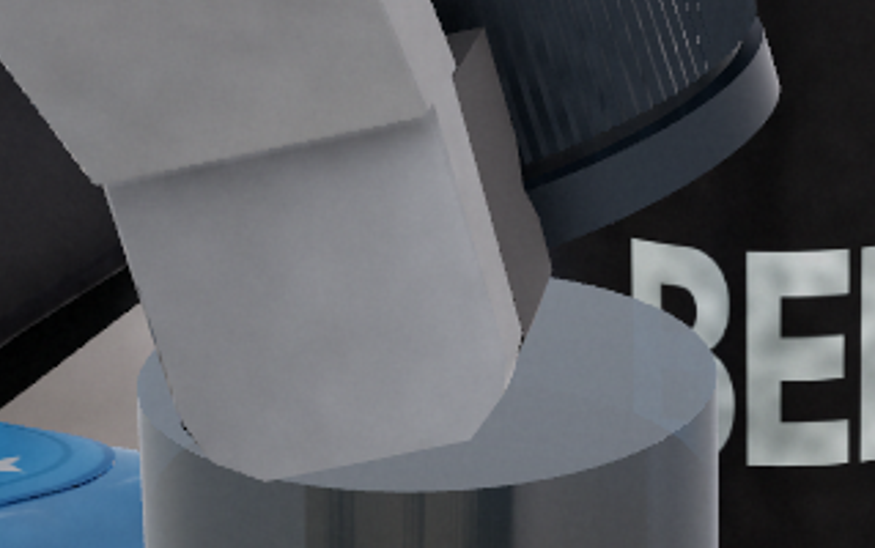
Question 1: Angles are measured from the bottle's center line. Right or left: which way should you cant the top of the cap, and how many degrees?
Right, 15 degrees
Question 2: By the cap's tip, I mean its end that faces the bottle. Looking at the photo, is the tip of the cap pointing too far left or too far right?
It's pointing too far right.
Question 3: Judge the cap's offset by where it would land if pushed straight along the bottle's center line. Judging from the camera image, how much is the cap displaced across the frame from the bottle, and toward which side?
2.1 mm toward the right
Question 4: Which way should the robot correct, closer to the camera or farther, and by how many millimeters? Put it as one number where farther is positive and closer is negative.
-13.0 mm
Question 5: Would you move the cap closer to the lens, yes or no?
Yes
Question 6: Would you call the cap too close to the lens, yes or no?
No
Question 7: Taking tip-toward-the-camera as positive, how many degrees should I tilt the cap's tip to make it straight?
-3 degrees
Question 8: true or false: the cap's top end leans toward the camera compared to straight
false
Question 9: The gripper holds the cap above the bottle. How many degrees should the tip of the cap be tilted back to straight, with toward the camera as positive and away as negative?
-3°
